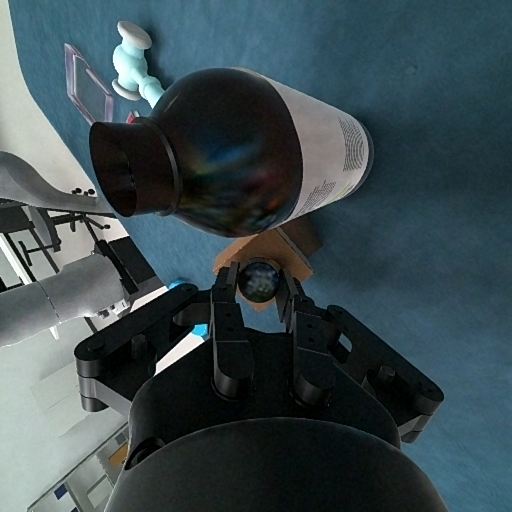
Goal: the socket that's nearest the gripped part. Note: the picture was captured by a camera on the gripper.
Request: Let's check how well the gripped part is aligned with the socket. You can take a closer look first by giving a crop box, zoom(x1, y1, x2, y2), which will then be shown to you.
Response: zoom(200, 210, 300, 310)
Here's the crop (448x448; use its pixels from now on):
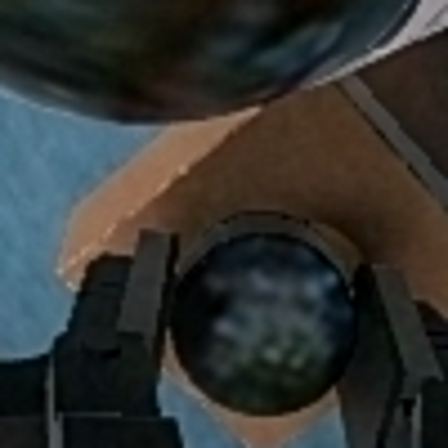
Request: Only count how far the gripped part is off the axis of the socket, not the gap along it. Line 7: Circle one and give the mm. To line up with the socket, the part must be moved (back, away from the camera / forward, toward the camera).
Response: Back, away from the camera, 5.6 mm
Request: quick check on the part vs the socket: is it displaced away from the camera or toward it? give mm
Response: toward the camera, 5.6 mm
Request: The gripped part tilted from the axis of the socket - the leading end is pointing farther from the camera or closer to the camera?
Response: Farther
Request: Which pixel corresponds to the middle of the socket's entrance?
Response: [281, 304]
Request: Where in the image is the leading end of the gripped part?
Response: [260, 296]
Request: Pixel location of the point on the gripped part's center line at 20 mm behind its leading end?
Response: [264, 332]
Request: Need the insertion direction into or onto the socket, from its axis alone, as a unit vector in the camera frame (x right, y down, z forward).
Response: [-0.04, -0.44, 0.90]
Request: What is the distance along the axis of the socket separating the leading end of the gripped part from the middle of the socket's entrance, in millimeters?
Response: 5.5 mm
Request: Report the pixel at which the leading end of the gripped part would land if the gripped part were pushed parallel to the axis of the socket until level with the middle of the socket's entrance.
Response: [258, 279]
